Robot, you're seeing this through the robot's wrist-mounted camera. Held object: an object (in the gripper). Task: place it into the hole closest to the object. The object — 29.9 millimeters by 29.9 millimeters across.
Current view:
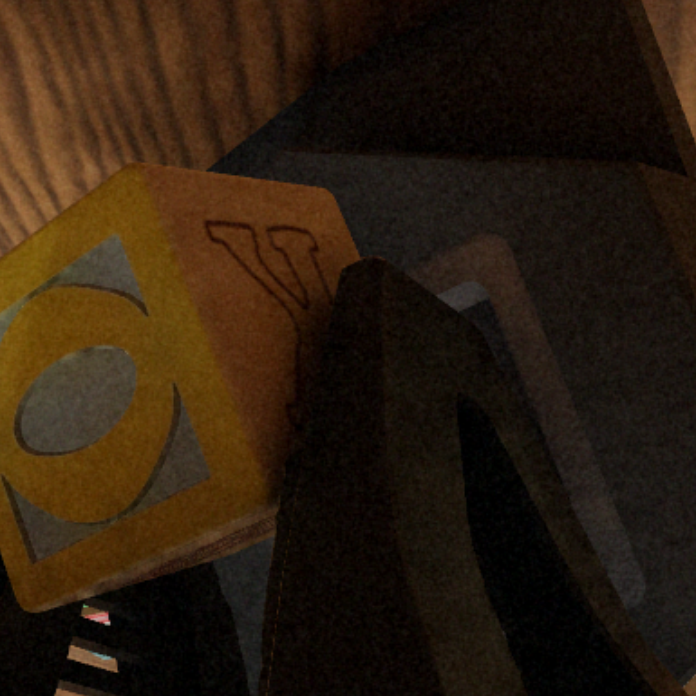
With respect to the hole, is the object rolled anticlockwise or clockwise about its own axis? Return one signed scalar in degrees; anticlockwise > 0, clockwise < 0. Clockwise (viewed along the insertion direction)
+3
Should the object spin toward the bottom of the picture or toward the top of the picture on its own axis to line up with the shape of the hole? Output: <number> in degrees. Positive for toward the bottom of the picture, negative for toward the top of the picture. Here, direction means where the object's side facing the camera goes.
+3
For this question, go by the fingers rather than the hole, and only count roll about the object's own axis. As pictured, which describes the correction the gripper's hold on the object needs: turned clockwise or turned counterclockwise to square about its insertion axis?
It needs to be turned clockwise.
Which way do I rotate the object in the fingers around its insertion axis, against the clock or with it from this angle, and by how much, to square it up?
With the clock, 2°
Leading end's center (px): (270, 379)
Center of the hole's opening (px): (403, 471)
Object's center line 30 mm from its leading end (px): (76, 398)
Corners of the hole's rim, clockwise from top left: (240, 386), (480, 274), (599, 574), (333, 649)
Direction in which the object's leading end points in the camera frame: [0.62, -0.06, 0.79]
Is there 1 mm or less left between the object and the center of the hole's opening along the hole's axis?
No
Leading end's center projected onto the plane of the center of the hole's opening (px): (387, 367)
